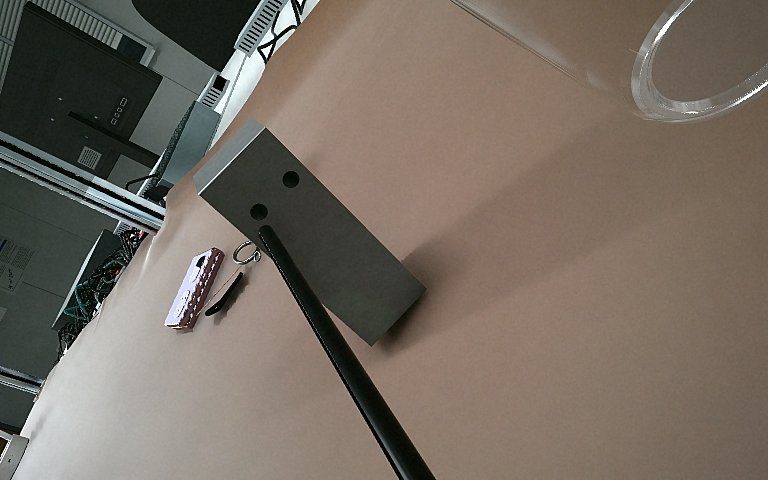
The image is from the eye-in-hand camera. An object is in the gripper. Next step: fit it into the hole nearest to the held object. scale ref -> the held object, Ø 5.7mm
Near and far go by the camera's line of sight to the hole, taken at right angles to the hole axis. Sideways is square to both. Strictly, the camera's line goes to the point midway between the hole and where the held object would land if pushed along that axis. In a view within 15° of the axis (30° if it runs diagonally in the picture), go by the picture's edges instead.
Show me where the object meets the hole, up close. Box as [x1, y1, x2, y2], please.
[210, 180, 310, 280]
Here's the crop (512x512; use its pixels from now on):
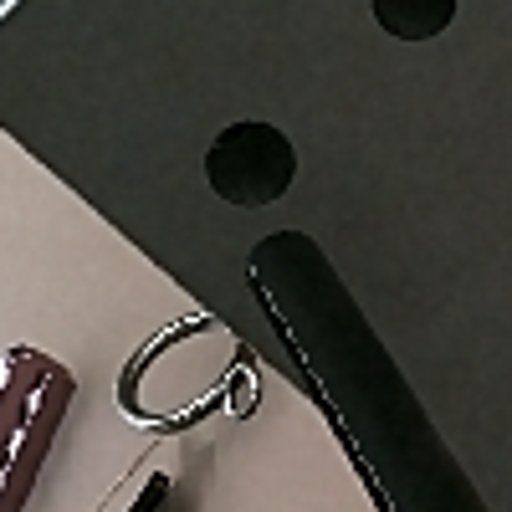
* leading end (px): (285, 268)
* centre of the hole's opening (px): (250, 164)
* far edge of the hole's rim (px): (273, 201)
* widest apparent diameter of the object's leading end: 81 px
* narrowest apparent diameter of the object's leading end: 73 px
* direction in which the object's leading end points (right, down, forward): [-0.38, -0.36, 0.86]
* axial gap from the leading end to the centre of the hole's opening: 26.3 mm
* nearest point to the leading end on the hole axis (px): (303, 247)
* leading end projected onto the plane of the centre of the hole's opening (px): (234, 183)
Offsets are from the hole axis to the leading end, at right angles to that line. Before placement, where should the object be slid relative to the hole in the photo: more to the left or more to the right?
It should be slid more to the right.
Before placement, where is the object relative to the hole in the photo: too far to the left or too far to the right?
It's too far to the left.
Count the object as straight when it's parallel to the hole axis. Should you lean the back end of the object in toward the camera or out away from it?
toward
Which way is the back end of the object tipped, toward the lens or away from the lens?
Away from the lens
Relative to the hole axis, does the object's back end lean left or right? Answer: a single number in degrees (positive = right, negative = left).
0
